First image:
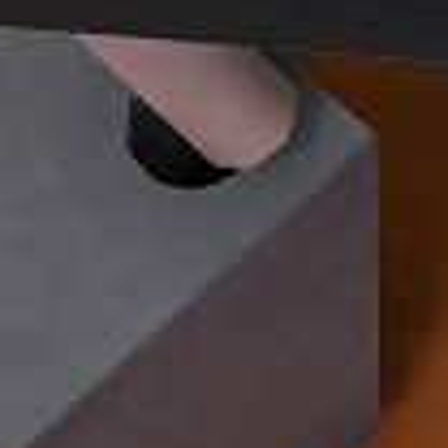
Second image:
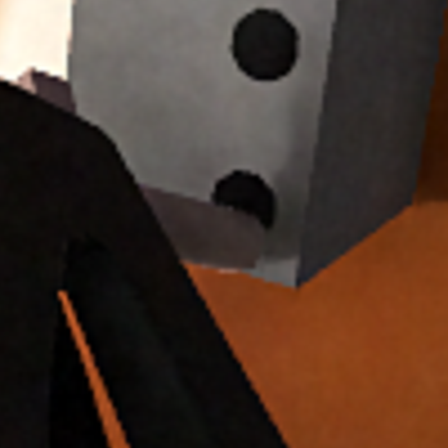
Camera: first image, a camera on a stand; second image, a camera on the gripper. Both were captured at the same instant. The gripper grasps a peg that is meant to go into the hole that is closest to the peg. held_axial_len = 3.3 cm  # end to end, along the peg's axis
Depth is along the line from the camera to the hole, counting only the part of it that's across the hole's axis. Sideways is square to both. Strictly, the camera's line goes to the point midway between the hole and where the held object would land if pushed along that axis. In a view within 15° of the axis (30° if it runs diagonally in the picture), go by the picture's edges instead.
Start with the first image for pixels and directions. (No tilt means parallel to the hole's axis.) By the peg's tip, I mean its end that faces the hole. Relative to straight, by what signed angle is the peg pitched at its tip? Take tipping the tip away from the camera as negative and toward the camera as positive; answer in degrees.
+3°
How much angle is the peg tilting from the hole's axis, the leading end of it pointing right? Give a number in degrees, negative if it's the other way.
26
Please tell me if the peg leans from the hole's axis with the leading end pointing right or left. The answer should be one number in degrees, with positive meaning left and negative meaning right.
-26
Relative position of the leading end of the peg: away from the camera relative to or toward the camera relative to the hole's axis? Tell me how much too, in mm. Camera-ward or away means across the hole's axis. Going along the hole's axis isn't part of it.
Toward, 1.2 mm
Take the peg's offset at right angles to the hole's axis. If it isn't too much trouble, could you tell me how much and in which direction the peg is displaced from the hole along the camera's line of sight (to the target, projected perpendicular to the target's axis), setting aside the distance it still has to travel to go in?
1.2 mm toward the camera
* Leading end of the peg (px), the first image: (246, 115)
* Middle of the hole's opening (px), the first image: (191, 127)
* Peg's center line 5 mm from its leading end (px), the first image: (203, 74)
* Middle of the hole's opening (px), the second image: (243, 205)
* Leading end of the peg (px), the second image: (240, 242)
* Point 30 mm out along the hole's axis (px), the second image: (93, 286)
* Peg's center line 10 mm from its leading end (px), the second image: (177, 227)
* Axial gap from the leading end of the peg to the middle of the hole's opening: 3.1 mm
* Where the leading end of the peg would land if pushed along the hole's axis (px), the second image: (253, 235)
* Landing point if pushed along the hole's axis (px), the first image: (248, 143)
